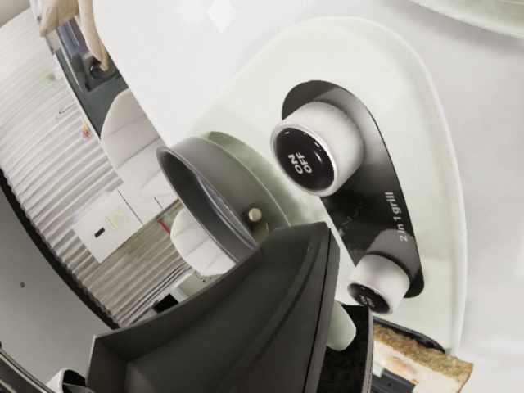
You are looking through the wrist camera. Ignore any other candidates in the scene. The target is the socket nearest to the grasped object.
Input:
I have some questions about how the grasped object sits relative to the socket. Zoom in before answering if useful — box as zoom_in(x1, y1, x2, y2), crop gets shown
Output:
zoom_in(110, 60, 380, 330)
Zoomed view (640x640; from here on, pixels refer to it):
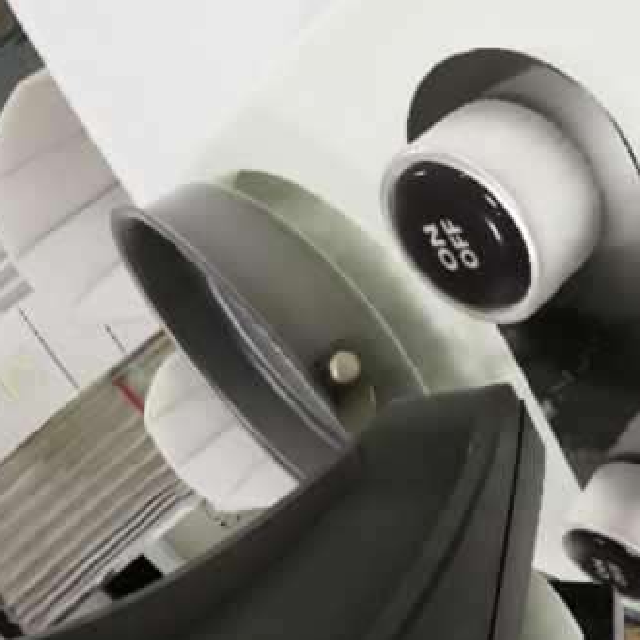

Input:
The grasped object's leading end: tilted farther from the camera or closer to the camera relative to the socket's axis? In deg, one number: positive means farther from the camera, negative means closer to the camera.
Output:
-0.6

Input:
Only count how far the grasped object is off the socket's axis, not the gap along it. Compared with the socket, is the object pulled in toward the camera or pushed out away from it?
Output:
Pushed out

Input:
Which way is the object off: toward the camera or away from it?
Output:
Away from the camera, 10 mm.

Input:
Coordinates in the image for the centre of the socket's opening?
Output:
(339, 354)

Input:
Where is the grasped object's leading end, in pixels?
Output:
(306, 338)

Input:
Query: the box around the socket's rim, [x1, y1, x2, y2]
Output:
[208, 169, 511, 503]

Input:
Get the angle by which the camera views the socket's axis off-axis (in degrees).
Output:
70.6°

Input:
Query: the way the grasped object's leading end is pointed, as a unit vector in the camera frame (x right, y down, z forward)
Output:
[0.69, -0.61, 0.38]

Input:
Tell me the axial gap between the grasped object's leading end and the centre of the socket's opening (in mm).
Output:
2 mm

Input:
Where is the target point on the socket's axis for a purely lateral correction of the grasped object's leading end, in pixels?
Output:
(334, 358)

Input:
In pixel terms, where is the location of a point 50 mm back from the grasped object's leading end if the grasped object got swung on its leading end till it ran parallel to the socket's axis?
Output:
(207, 422)

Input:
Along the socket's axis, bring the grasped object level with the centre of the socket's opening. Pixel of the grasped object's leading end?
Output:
(310, 334)
